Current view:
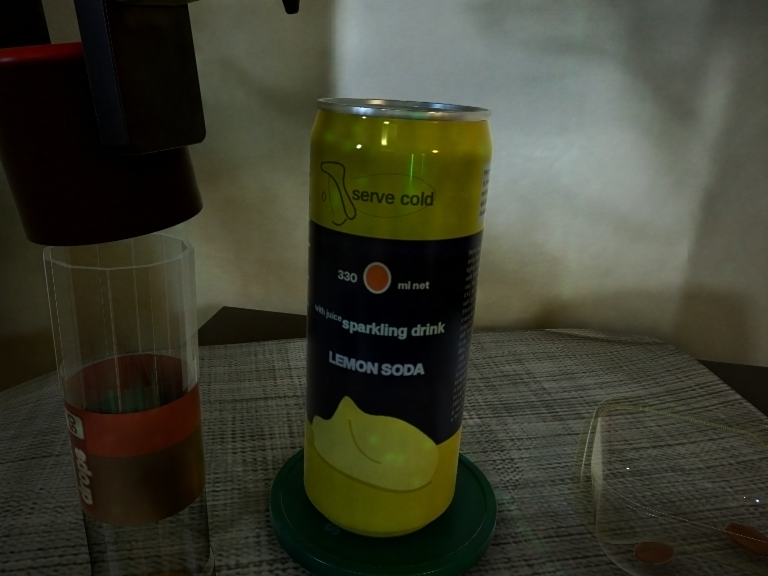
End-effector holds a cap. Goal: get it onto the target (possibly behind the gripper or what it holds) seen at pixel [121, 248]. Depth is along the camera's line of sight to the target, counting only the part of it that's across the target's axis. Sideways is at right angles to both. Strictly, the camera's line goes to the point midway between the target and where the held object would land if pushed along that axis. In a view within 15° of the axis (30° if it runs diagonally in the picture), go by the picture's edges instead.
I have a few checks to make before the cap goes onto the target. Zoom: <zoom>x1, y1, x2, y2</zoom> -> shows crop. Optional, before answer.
<zoom>0, 10, 380, 390</zoom>
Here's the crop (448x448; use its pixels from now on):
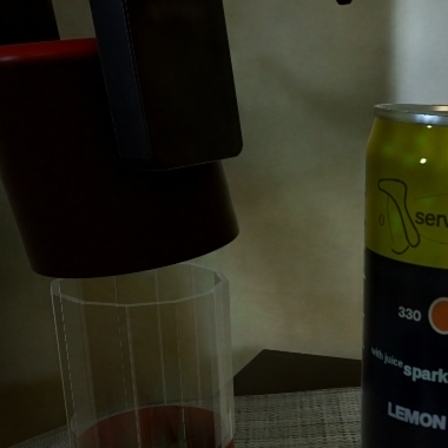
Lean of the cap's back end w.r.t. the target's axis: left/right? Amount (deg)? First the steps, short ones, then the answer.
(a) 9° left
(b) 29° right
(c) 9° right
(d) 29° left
Leading end at [139, 247]
30 mm back along its center line: [99, 87]
If it were straight, that would be at [126, 86]
The difference has a component of 27.2 px left
At about 6.02 px/mm, that's 27.2 / 6.02 = 4.5 mm
Its back end leans asin(4.5 / 30) = 9° that way, so its leading end points right
So: a
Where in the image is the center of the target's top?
[142, 281]
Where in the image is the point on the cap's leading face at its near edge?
[141, 272]
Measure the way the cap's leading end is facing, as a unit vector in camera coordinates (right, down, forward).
[0.08, 0.92, 0.38]
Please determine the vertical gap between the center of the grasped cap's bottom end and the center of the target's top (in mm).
7.1 mm
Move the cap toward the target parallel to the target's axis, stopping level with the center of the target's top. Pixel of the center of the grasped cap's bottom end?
[142, 281]
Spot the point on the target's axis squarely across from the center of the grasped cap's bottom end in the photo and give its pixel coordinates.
[139, 246]
